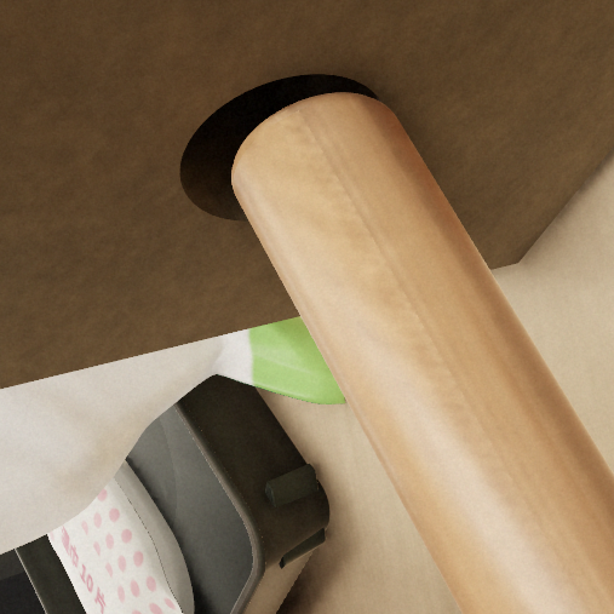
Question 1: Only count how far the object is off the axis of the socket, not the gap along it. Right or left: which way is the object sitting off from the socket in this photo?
right

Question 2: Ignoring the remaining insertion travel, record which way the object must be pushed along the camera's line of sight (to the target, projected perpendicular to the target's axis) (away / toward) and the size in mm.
Away, 1.6 mm

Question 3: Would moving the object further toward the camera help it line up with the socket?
No
